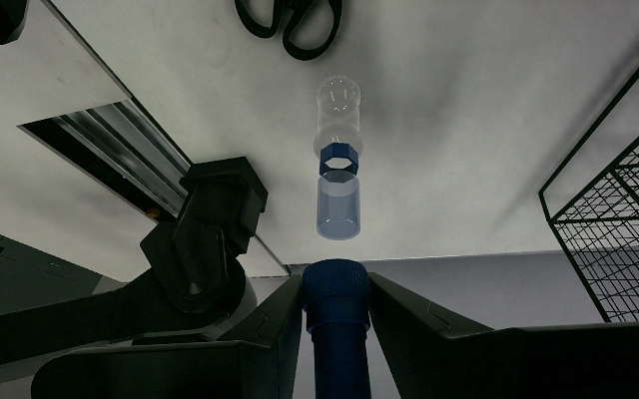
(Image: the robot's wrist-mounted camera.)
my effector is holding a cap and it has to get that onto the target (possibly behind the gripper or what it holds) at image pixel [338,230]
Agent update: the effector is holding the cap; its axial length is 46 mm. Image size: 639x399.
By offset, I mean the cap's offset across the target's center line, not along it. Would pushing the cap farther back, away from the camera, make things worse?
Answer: Yes
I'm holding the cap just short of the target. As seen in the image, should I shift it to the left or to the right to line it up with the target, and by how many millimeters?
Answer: To the right, 1.7 mm
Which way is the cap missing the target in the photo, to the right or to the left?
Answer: It's missing it to the left.
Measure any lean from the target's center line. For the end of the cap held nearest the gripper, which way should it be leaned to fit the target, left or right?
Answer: left
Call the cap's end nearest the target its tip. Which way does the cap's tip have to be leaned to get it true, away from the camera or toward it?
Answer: Toward
